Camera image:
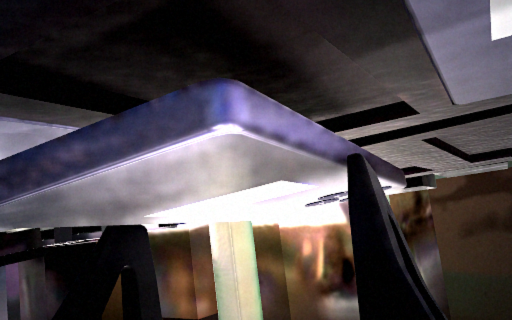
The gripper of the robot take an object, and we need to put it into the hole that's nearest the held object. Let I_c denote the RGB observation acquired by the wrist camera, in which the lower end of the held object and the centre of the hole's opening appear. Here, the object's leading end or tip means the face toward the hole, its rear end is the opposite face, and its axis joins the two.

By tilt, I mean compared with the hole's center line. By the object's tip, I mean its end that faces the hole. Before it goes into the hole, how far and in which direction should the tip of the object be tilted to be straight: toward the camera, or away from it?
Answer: 4° toward the camera
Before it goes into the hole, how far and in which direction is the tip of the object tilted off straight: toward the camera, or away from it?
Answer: 4° away from the camera
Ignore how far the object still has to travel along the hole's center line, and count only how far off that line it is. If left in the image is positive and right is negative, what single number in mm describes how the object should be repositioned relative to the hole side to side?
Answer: -6.8 mm
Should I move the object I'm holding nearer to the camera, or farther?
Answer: I should move it farther.
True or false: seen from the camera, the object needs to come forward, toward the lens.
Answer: False
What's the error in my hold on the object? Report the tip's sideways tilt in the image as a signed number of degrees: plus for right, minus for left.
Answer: -4°
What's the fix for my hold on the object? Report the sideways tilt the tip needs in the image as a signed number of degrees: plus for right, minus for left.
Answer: 4°
